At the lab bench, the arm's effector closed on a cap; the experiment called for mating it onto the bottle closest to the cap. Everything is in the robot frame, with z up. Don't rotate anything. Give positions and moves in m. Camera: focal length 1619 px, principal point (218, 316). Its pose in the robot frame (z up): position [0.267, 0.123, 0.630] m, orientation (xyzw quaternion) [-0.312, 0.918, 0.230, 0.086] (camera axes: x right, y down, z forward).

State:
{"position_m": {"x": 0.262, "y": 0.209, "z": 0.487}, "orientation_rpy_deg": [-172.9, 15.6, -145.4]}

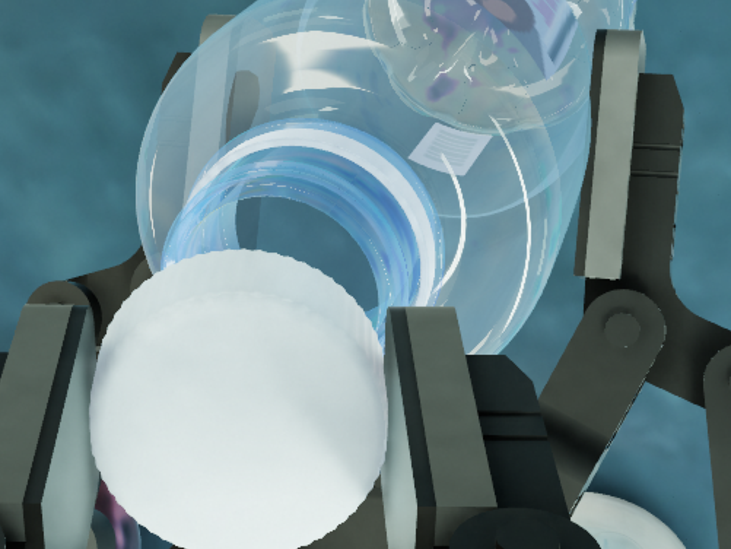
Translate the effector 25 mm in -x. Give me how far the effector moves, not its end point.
{"x": -0.025, "y": 0.000, "z": 0.000}
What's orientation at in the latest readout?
[-172.9, 15.6, -145.4]
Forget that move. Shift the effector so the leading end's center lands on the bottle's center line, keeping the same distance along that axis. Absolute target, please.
{"x": 0.265, "y": 0.204, "z": 0.487}
